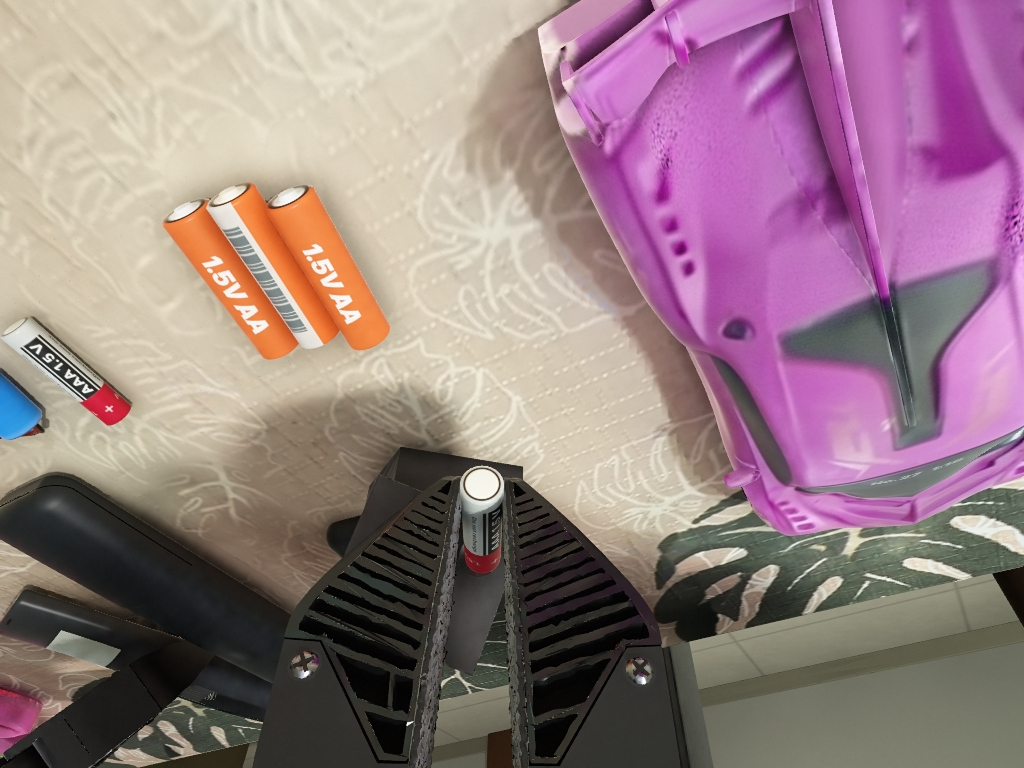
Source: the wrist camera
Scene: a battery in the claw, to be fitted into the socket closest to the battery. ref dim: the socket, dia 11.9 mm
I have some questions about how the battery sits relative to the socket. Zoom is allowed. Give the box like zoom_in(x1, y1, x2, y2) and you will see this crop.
zoom_in(420, 500, 560, 640)
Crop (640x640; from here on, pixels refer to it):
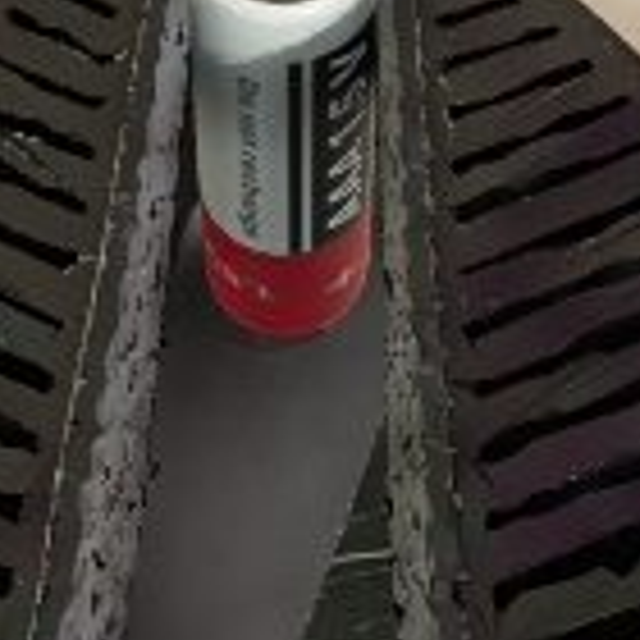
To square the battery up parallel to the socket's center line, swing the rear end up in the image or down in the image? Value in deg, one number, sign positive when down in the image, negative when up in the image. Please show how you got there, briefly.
Leading end at (286, 265)
30 mm back along its center line: (284, 51)
If it were straight, that would be at (269, 291)
The difference has a component of 239.1 px up in the image
At about 19.06 px/mm, that's 239.1 / 19.06 = 12.5 mm
Its rear end leans asin(12.5 / 30) = 25° that way, so its leading end points down in the image
Answer: 25
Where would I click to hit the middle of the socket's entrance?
(267, 259)
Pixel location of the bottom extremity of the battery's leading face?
(285, 343)
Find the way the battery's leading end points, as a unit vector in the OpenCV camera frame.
[-0.03, 0.61, 0.79]
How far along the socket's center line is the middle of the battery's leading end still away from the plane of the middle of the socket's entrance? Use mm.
Unclear when looking along the axis: about 0 to 21 mm. A look from the side would settle it.
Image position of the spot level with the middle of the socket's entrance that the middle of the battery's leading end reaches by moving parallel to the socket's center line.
(293, 254)
